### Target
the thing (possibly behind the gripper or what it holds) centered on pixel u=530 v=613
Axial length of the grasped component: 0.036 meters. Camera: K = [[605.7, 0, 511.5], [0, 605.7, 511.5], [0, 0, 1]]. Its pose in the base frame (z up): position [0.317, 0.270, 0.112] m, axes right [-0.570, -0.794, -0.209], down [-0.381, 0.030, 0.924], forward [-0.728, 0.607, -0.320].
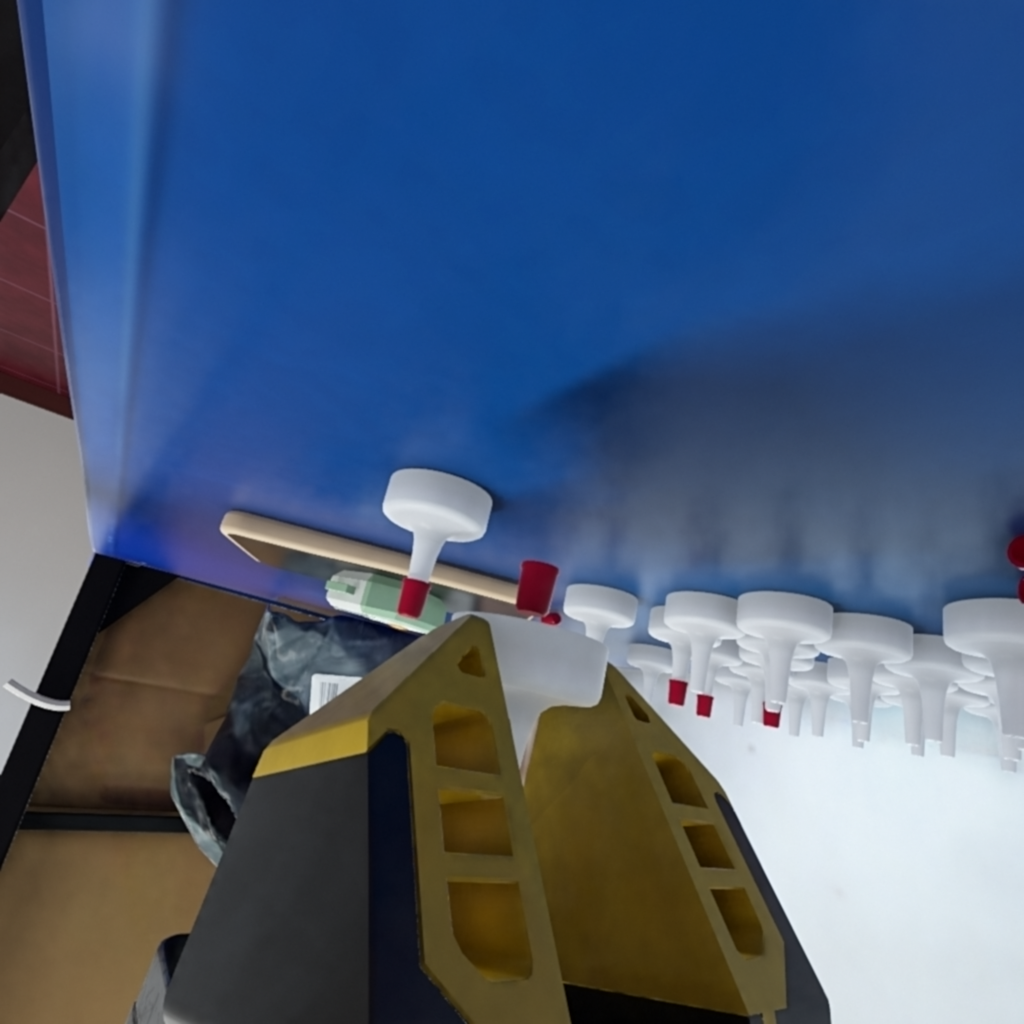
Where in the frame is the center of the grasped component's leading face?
(530, 632)

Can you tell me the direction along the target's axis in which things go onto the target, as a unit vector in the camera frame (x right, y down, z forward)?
[0.21, -0.92, 0.32]

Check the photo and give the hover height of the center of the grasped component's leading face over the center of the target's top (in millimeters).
4.4 mm

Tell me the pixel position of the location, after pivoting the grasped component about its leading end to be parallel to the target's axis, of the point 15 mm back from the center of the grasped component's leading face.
(514, 708)

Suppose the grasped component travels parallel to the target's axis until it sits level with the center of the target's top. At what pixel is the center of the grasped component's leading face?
(534, 611)

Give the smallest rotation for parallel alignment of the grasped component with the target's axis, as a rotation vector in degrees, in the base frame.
[0, 0, 0]

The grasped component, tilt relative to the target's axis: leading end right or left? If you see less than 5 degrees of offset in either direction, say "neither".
neither

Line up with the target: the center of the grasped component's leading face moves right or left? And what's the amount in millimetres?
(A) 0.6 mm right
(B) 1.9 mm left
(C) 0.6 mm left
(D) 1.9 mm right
C

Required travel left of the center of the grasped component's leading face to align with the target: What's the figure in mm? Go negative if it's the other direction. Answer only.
0.6

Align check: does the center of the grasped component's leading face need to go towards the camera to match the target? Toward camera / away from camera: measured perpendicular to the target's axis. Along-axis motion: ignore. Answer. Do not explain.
No
